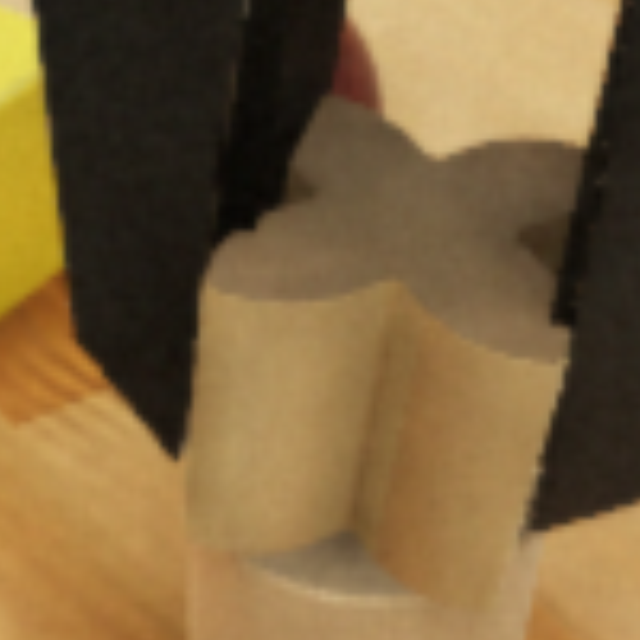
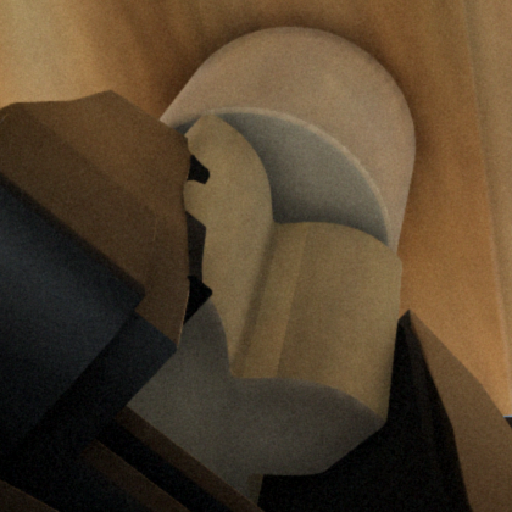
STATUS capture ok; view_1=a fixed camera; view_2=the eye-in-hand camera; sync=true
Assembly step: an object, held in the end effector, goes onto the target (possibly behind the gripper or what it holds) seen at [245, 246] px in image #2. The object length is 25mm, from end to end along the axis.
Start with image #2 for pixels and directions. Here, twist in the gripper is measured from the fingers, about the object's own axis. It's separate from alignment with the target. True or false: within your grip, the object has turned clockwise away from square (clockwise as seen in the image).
False
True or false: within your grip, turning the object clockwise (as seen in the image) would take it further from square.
False
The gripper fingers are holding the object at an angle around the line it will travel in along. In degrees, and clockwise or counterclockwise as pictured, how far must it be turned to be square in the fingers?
2 degrees, clockwise
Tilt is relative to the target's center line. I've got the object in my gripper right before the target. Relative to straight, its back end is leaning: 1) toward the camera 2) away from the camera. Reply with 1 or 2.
2
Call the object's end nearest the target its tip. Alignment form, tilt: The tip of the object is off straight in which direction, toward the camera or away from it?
The tip is off straight by 3° toward the camera.
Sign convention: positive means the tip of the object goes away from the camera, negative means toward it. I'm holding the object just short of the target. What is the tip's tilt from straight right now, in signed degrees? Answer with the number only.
-3
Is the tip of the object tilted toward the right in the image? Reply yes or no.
no
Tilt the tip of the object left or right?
Right
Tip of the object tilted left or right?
Left
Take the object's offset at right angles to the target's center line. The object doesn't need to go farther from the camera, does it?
No, it doesn't.
